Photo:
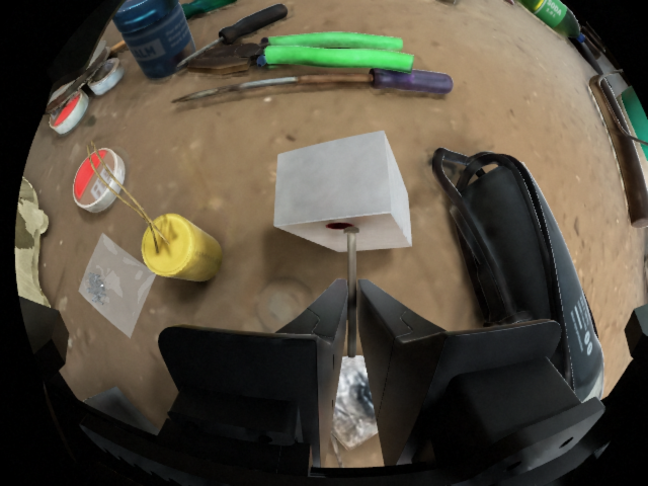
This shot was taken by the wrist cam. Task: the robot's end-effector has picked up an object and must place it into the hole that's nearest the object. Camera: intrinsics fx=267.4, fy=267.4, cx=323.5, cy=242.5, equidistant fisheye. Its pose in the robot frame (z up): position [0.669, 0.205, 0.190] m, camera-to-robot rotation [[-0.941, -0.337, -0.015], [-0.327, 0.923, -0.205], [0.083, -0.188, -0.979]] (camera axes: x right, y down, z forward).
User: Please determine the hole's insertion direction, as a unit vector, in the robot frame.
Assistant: [0.33, -0.94, 0.00]
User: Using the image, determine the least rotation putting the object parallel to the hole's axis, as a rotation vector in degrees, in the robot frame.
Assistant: [0, 0, 0]
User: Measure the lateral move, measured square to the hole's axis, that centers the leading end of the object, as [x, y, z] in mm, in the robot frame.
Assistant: [3.9, 1.4, -5.5]
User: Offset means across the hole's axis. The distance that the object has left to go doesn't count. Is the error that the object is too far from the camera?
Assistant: No
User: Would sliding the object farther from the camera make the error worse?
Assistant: No
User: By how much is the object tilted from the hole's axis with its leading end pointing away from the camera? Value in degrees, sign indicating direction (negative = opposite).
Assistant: 0
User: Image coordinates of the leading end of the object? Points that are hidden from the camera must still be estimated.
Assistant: x=351, y=227
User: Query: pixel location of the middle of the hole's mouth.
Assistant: x=339, y=226
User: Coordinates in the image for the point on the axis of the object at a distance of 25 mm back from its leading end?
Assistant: x=352, y=286
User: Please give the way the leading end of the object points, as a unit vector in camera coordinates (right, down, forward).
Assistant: [0.00, -0.98, 0.18]
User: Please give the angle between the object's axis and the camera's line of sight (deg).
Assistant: 76
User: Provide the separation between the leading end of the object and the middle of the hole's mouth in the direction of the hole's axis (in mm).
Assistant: 1.8
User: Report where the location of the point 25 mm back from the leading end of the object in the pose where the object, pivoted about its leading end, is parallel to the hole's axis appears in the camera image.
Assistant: x=352, y=286
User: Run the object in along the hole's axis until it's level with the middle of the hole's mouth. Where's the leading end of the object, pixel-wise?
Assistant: x=351, y=223
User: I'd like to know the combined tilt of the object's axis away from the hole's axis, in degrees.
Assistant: 0
